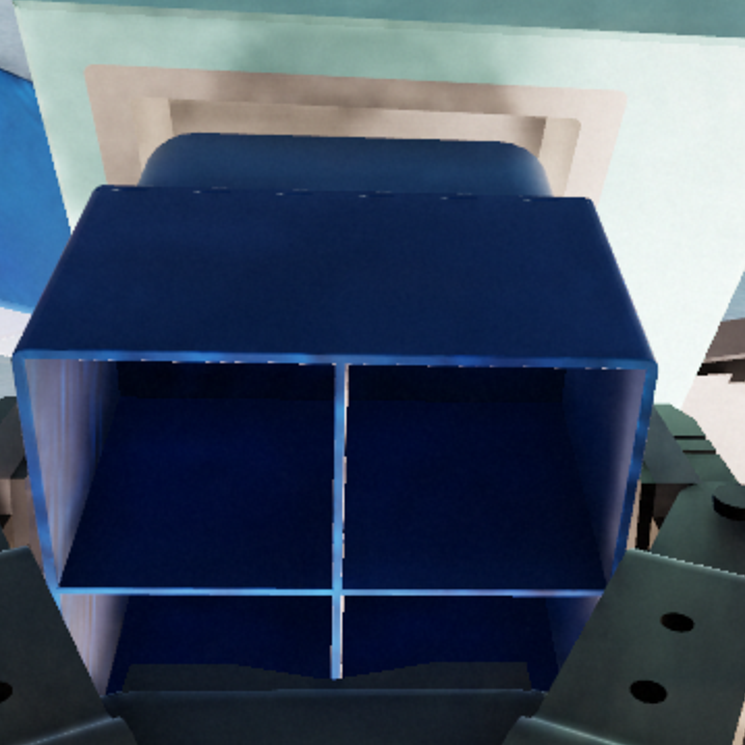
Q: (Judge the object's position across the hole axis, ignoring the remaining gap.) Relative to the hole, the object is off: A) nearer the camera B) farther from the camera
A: A
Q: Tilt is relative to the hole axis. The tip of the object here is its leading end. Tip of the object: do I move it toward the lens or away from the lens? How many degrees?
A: Toward the lens, 21°
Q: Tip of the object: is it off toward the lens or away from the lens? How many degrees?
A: Away from the lens, 21°
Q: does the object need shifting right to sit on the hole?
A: yes
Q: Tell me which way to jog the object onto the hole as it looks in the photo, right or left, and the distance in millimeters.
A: Right, 0.8 millimeters
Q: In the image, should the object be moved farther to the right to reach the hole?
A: Yes
